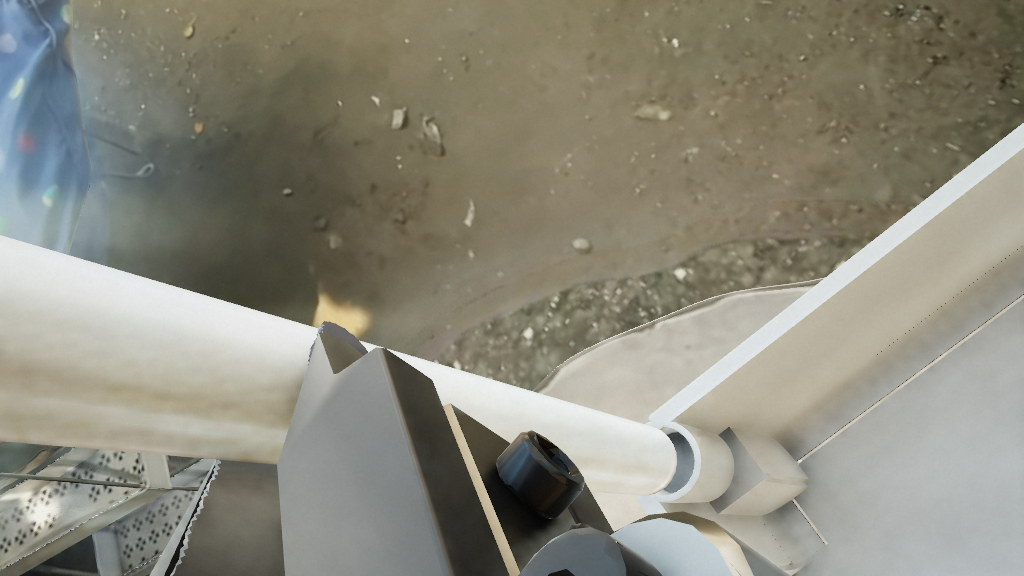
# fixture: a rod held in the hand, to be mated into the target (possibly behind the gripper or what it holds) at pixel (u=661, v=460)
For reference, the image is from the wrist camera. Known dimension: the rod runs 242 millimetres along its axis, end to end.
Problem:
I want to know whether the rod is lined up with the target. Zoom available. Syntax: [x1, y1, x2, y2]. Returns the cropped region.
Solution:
[510, 350, 730, 570]
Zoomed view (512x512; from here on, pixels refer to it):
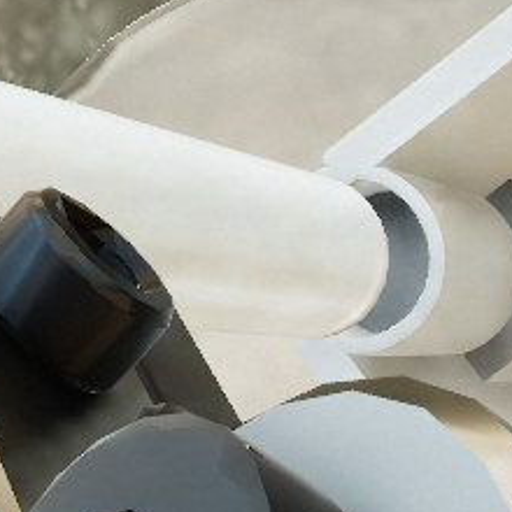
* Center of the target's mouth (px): (352, 257)
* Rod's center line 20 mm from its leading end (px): (235, 242)
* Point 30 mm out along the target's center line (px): (244, 243)
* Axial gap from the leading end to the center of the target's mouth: 18.2 mm
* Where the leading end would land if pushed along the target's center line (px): (372, 264)
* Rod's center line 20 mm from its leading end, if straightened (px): (232, 246)
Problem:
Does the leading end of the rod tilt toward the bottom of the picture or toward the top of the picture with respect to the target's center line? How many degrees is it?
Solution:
1.0 degrees down
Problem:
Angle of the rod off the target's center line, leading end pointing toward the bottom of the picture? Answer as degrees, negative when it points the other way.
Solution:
1.0
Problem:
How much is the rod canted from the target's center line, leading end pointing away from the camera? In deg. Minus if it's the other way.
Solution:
0.6
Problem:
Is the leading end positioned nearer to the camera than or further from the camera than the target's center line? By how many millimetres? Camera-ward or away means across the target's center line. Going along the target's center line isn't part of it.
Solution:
2.1 mm nearer
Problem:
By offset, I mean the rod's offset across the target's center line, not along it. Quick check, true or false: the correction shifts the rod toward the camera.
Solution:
False
